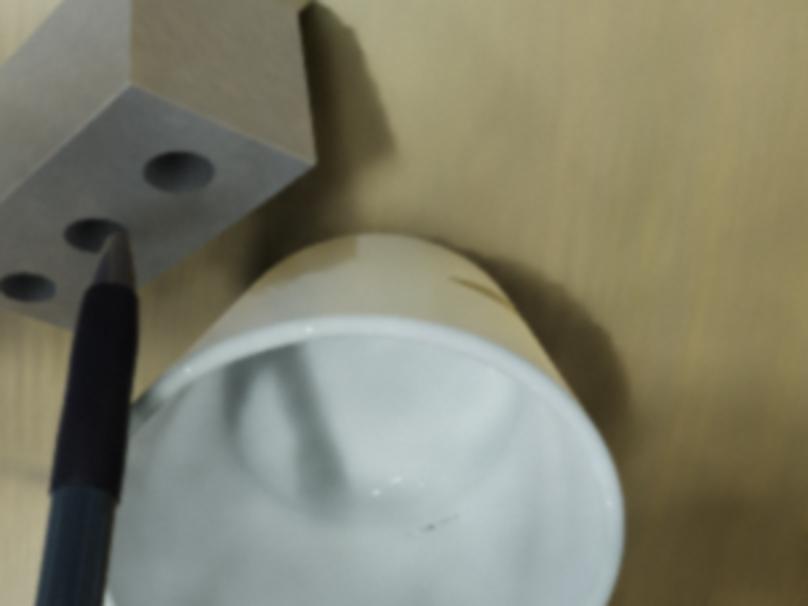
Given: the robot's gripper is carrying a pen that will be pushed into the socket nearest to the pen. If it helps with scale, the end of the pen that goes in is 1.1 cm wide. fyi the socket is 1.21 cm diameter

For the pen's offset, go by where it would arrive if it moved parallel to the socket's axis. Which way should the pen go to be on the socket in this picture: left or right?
left

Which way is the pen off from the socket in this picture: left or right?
right

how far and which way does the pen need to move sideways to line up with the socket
4.1 mm left

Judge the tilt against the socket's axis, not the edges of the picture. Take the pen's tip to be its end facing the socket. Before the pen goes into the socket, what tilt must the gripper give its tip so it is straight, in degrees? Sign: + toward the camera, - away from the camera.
+8°

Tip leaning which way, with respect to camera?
Away from the camera.

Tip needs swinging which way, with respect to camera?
Toward the camera.

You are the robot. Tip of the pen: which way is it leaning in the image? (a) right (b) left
a

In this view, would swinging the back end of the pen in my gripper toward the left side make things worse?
Yes
